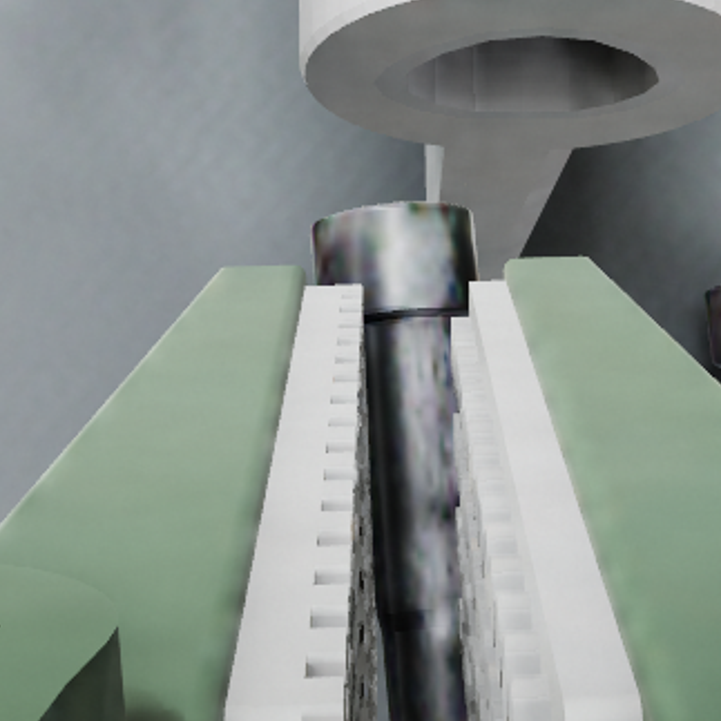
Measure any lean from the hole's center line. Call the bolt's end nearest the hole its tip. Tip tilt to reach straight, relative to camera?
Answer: 5° away from the camera.

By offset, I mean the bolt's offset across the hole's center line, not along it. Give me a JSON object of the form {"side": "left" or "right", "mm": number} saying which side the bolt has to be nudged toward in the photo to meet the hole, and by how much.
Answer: {"side": "right", "mm": 8}

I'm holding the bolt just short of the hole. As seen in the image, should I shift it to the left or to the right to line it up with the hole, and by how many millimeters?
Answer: To the right, 8 mm

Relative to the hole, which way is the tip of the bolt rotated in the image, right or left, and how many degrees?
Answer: Left, 4 degrees

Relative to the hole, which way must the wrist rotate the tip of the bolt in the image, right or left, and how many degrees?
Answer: Right, 4 degrees
